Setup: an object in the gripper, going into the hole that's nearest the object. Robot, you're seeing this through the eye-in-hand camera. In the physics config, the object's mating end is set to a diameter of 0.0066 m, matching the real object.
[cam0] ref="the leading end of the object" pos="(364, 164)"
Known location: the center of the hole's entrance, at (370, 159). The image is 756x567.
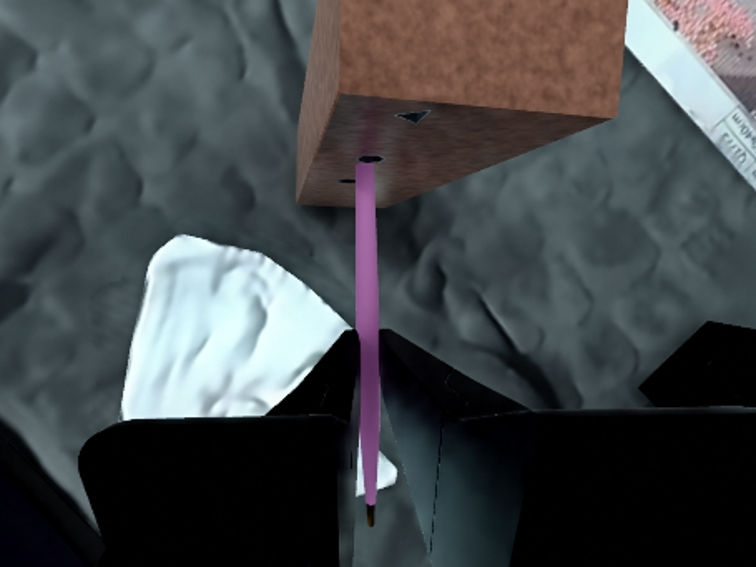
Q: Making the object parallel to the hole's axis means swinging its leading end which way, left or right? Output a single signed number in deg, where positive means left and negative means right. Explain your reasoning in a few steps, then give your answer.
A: Leading end at (364, 164)
50 mm back along its center line: (367, 328)
If it were straight, that would be at (359, 331)
The difference has a component of 8.4 px right
At about 3.22 px/mm, that's 8.4 / 3.22 = 2.6 mm
Its back end leans asin(2.6 / 50) = 3° that way, so its leading end points left
=> -3
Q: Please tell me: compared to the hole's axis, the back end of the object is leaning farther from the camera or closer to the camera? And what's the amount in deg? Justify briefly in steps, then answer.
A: Leading end at (364, 164)
50 mm back along its center line: (367, 328)
If it were straight, that would be at (359, 331)
The difference has a component of 2.7 px farther from the camera
At about 0.75 px/mm, that's 2.7 / 0.75 = 3.6 mm
Its back end leans asin(3.6 / 50) = 4° that way, so its leading end points closer to the camera
=> 4 degrees farther
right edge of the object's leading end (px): (373, 163)
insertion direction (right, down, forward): [0.02, -1.00, -0.09]
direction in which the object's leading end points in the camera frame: [-0.04, -0.99, -0.15]
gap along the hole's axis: 0.8 mm
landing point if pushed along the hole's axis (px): (364, 161)
